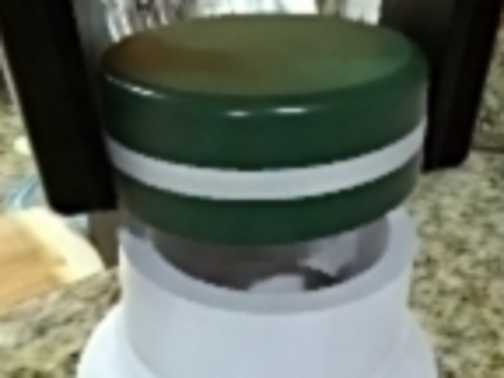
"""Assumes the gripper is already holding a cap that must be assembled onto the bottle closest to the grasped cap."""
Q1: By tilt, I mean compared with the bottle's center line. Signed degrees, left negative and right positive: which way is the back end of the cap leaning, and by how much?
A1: -4.8°
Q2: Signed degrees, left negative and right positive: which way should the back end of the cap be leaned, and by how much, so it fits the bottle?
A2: +4.8°
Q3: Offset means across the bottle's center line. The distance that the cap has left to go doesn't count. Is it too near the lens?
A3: No
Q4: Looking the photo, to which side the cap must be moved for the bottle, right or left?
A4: Right
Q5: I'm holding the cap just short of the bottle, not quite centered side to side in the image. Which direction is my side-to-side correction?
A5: Rightward.
